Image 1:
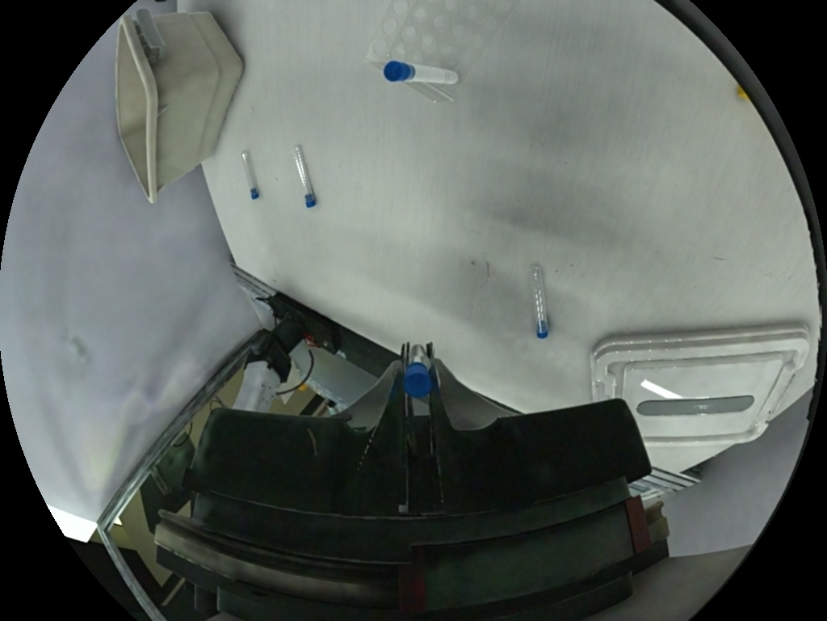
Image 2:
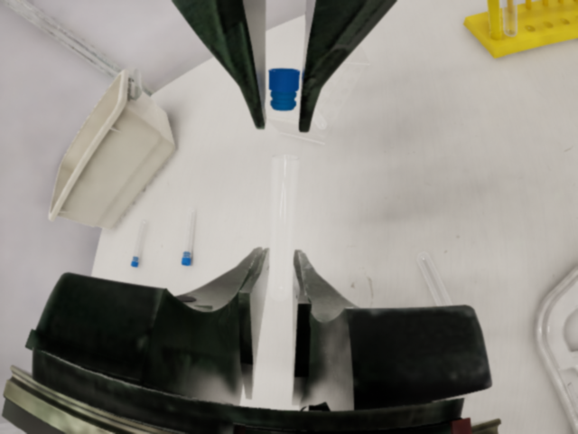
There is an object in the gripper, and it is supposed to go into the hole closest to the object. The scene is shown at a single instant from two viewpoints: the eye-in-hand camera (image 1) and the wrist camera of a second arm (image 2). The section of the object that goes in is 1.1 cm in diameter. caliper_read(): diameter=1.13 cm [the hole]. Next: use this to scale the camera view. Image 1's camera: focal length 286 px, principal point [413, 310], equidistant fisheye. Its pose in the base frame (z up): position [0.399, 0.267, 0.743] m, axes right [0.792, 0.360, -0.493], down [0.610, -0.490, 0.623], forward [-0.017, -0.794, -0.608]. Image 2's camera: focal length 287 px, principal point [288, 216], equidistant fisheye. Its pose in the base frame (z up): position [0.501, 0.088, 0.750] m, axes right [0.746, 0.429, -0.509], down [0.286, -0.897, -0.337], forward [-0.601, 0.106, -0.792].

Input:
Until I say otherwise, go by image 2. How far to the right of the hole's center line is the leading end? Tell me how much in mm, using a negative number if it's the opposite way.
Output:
-2
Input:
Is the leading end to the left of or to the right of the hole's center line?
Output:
Left
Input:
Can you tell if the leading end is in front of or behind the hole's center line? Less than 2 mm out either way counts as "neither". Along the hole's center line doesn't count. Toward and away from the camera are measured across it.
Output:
neither
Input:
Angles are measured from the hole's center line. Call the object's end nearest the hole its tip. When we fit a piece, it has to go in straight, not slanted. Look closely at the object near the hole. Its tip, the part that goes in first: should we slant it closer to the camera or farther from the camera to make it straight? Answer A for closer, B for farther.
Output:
A
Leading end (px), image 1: [416, 370]
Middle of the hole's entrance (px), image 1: [419, 364]
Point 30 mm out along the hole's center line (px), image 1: [421, 374]
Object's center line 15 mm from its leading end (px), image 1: [417, 384]
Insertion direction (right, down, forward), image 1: [0.00, 0.03, 1.00]
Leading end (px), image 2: [283, 108]
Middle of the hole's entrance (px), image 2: [285, 157]
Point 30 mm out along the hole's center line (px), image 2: [288, 88]
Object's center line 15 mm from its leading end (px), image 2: [284, 73]
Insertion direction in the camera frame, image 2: [-0.05, 0.92, 0.38]
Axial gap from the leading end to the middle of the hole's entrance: 21 mm
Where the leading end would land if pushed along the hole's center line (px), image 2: [280, 156]
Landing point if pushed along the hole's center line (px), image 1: [416, 364]
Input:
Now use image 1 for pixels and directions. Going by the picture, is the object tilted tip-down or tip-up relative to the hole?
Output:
tip-up
